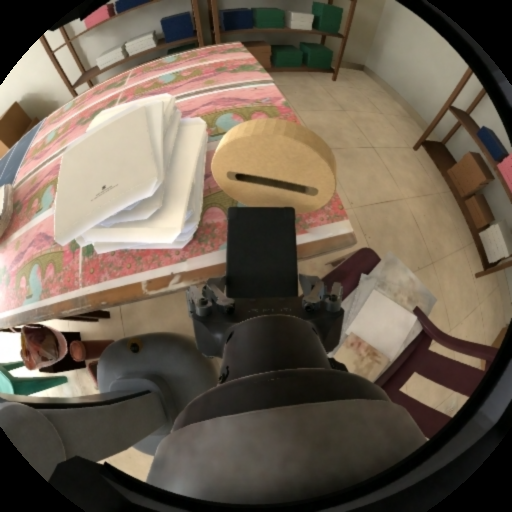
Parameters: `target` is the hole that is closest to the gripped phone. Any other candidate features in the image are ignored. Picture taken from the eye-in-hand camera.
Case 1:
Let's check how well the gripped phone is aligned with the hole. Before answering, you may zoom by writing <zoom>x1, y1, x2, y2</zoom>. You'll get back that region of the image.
<zoom>180, 160, 360, 340</zoom>
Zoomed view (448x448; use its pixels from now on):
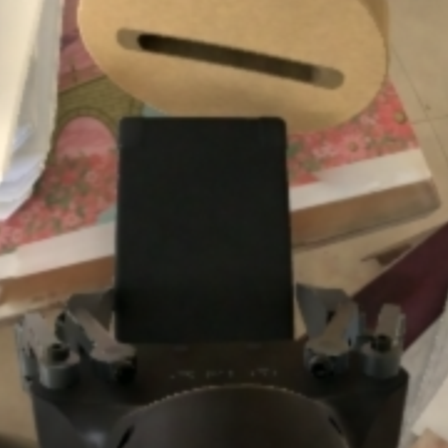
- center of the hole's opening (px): (229, 56)
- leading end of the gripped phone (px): (202, 116)
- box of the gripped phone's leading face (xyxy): [119, 113, 284, 121]
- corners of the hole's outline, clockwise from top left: (136, 32), (324, 68), (318, 84), (138, 49)
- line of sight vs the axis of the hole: 53.2°
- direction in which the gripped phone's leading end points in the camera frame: [-0.01, -0.98, 0.22]
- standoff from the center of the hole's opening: 15 mm
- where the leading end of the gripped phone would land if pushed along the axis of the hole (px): (208, 90)

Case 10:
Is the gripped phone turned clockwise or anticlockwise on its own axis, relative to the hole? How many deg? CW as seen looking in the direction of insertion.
clockwise, 0.7°

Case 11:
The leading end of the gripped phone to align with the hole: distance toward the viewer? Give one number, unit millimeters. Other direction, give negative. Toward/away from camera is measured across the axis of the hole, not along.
32

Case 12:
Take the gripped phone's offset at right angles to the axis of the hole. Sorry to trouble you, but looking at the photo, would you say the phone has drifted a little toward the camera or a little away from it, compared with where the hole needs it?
away

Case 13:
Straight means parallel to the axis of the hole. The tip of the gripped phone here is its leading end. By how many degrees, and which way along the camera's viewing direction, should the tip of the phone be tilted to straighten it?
3.3° away from the camera

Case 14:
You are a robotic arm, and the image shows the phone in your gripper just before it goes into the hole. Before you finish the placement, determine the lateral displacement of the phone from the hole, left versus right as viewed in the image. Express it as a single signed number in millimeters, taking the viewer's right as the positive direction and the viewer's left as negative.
-6 mm

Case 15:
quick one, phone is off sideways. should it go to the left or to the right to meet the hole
to the right

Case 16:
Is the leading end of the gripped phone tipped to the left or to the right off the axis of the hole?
left

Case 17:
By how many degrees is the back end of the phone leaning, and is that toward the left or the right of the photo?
13.1°, toward the right.
